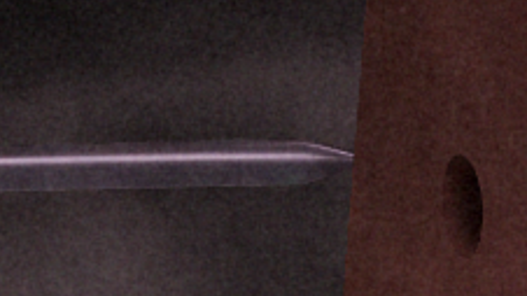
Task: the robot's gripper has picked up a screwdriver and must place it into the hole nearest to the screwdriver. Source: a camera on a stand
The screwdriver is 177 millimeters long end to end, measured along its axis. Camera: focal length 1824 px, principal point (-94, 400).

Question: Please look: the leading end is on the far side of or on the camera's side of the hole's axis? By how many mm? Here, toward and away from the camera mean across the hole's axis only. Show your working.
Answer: Leading end at (352, 159), hole at (462, 206)
Gap along the axis ≈ 8.9 mm
Pushed straight in, it lands at (445, 148)
Its miss has a component of 11.1 px away from the camera
Scale that way ≈ 4.17 px/mm
Offset = 11.1 / 4.17 = 2.7 mm
Answer: far side, 2.7 mm
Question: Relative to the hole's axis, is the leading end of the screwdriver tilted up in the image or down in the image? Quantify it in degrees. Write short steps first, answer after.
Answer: Leading end at (352, 159)
20 mm back along its center line: (136, 168)
If it were straight, that would be at (142, 183)
The difference has a component of 17.1 px up in the image
At about 10.74 px/mm, that's 17.1 / 10.74 = 1.6 mm
Its rear end leans asin(1.6 / 20) = 5° that way, so its leading end points down in the image
Answer: down, 5 degrees
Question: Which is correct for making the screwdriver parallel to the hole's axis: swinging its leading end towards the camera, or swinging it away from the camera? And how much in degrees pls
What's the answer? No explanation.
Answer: away, 16 degrees
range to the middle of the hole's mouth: 17.7 cm
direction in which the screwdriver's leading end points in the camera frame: [0.98, -0.01, -0.20]
